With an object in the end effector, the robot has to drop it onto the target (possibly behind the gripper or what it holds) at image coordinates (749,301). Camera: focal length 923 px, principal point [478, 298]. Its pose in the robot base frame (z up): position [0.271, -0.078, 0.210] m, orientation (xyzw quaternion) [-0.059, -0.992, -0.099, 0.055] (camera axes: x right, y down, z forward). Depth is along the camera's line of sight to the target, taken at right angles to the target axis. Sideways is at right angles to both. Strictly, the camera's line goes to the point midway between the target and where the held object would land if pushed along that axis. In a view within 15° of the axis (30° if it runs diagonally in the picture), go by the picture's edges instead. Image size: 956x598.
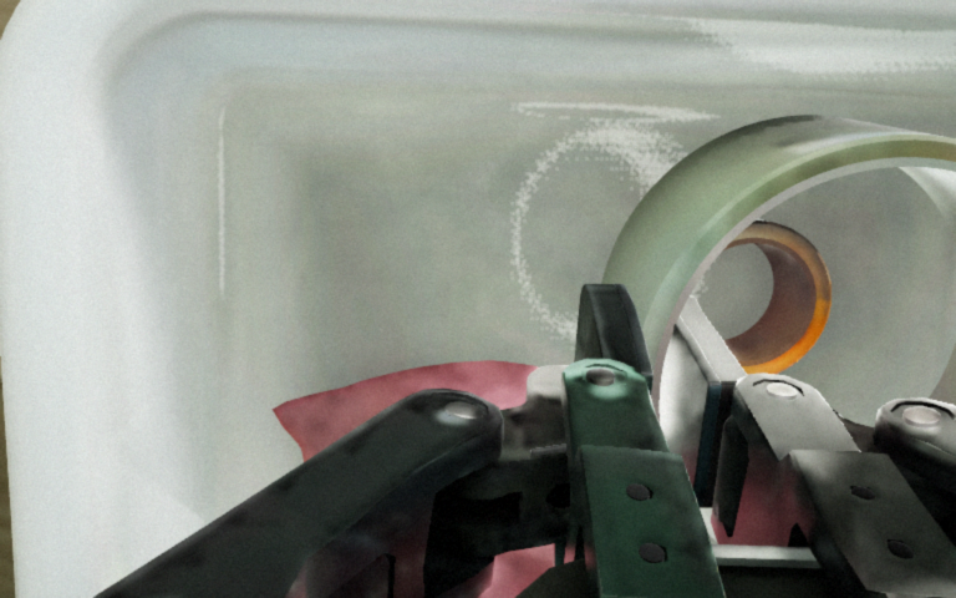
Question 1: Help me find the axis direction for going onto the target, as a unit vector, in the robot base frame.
[0.00, 0.00, -1.00]
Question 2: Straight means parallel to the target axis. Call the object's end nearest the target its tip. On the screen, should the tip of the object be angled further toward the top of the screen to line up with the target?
No
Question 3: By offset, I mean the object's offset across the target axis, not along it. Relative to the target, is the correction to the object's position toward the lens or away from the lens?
Away from the lens
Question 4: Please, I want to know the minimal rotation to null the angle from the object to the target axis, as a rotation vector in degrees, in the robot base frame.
[4, -7, 0]
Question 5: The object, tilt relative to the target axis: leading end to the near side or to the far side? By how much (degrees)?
far side, 4.1°
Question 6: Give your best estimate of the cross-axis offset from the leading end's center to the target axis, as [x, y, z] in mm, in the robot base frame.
[-10.2, 6.8, 0.0]
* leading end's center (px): [789, 318]
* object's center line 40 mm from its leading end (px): [865, 382]
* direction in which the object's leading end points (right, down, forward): [-0.01, -0.26, 0.96]
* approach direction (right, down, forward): [-0.12, -0.19, 0.97]
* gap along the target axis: 46.3 mm
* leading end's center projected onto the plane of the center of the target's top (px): [711, 281]
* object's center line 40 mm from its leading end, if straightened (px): [892, 366]
